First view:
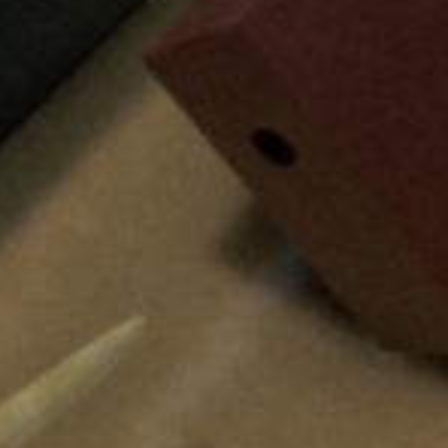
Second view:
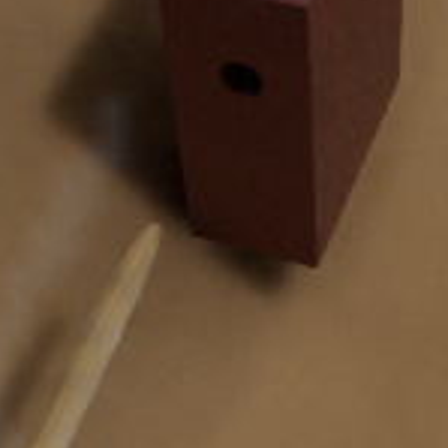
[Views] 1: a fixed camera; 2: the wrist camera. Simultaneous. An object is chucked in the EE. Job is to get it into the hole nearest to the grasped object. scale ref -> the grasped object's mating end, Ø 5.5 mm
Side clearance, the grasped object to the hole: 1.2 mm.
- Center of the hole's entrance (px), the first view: (273, 147)
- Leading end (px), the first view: (145, 321)
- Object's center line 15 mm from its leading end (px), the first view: (66, 382)
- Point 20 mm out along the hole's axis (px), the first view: (196, 243)
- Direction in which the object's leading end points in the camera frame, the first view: [0.67, -0.37, 0.64]
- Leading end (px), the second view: (155, 226)
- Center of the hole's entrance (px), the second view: (241, 79)
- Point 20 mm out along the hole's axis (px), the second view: (198, 164)
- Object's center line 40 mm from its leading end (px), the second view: (73, 387)
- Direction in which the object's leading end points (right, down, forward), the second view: [0.32, -0.63, 0.70]
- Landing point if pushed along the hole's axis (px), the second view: (226, 86)
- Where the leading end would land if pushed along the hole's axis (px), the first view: (272, 163)
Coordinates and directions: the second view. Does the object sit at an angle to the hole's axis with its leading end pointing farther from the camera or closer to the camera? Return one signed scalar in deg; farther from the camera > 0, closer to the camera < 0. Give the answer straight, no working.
+16
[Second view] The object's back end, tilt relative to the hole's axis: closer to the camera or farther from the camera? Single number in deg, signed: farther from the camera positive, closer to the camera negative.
-16
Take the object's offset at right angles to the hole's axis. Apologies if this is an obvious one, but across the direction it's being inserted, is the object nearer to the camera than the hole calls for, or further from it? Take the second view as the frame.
further
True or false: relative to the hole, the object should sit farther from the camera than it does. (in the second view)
False
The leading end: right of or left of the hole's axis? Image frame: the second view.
Left
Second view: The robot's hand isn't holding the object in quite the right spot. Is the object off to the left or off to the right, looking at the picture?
It's off to the left.
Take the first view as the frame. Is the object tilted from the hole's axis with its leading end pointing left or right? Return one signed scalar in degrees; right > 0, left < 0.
+11
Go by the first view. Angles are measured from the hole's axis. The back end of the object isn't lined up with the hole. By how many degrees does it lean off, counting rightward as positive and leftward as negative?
-11°
